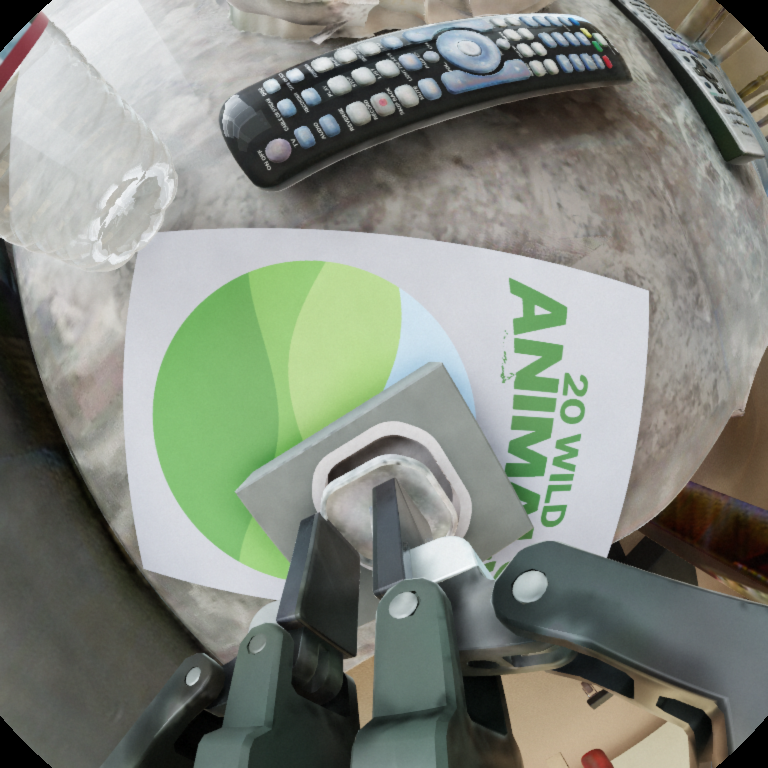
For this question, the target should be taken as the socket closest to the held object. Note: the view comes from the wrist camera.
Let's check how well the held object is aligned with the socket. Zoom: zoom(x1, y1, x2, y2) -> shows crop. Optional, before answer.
zoom(250, 360, 510, 620)
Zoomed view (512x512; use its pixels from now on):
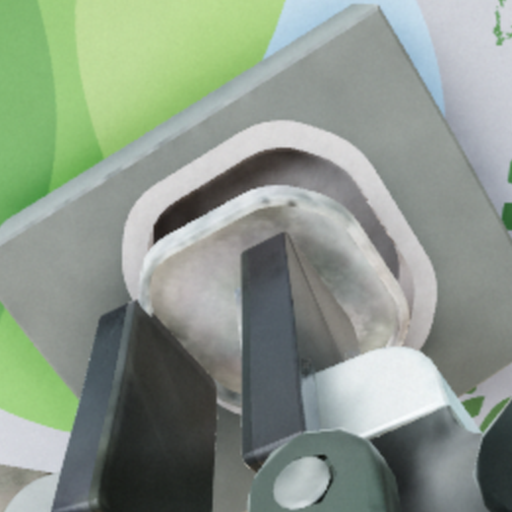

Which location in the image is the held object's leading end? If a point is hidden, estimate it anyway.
[276, 304]

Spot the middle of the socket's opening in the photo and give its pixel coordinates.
[284, 286]

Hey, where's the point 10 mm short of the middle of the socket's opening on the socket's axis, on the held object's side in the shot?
[290, 313]

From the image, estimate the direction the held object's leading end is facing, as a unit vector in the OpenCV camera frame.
[-0.09, -0.32, 0.94]

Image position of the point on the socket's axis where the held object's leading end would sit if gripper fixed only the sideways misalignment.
[288, 305]

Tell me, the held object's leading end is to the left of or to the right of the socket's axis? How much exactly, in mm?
1.7 mm left

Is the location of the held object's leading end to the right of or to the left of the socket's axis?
left

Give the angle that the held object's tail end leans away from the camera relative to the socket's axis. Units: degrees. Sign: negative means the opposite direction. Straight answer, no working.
+15

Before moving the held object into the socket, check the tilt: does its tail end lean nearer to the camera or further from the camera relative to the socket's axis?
further

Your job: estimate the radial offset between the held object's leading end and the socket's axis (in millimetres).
1.8
